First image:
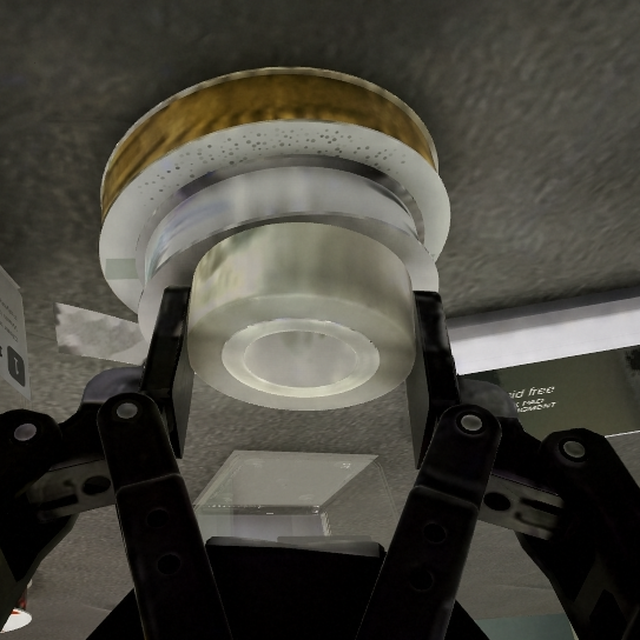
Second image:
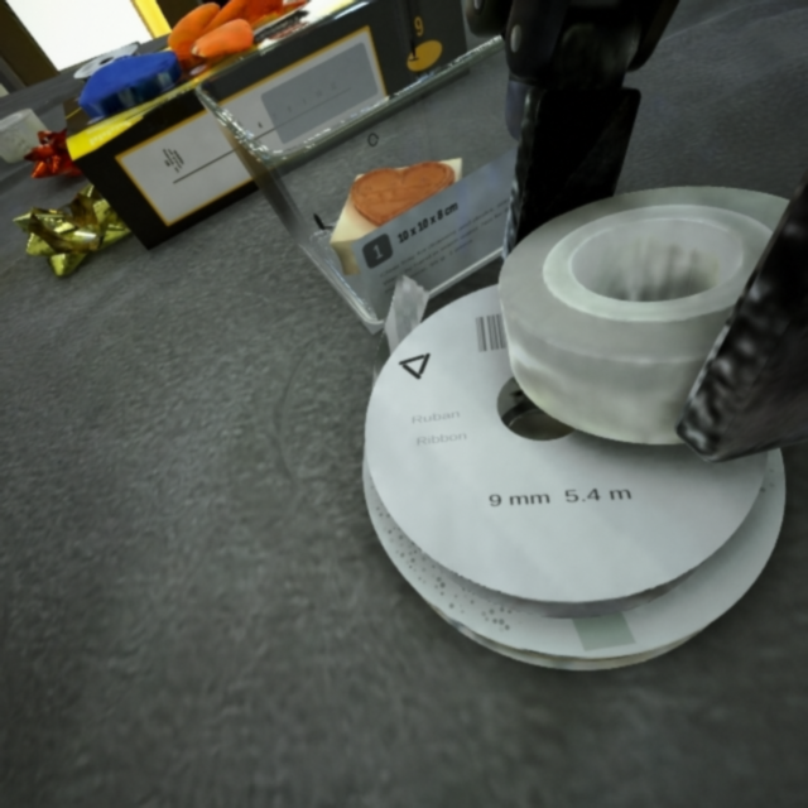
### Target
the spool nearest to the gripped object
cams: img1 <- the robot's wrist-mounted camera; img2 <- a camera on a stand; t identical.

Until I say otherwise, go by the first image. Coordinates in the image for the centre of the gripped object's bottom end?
x=297, y=291
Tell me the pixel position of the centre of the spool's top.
x=290, y=313
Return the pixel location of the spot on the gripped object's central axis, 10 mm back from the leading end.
x=296, y=326
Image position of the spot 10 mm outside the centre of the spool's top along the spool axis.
x=295, y=344
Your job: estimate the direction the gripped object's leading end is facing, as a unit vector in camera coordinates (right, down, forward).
[0.03, -0.85, 0.52]
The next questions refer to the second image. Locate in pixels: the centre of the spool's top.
x=541, y=402
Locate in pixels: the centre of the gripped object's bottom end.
x=638, y=339
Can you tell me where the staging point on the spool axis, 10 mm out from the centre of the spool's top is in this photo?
x=540, y=374
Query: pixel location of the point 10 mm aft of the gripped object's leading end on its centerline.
x=642, y=299
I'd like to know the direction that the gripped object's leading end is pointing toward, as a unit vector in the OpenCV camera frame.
[0.28, 0.67, 0.68]
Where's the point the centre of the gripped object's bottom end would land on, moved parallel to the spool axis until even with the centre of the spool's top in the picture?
x=632, y=363
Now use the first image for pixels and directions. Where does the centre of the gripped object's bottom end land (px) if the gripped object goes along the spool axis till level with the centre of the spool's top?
x=293, y=266
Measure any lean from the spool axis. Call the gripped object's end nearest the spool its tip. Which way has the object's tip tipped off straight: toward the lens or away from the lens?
Away from the lens, by 2.0°.
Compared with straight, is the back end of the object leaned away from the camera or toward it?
Toward the camera
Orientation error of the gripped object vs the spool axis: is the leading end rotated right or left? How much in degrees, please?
8.8 deg right
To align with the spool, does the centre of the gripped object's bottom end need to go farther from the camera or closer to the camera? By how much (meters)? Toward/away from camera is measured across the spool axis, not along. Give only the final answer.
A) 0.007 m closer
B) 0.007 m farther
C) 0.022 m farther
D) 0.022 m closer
C
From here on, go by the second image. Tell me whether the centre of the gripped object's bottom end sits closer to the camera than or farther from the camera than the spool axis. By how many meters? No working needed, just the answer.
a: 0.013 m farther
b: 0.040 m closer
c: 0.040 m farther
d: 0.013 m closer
a
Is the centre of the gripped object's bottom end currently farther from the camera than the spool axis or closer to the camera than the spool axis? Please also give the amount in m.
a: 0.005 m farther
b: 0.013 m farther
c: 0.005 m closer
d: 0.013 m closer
b
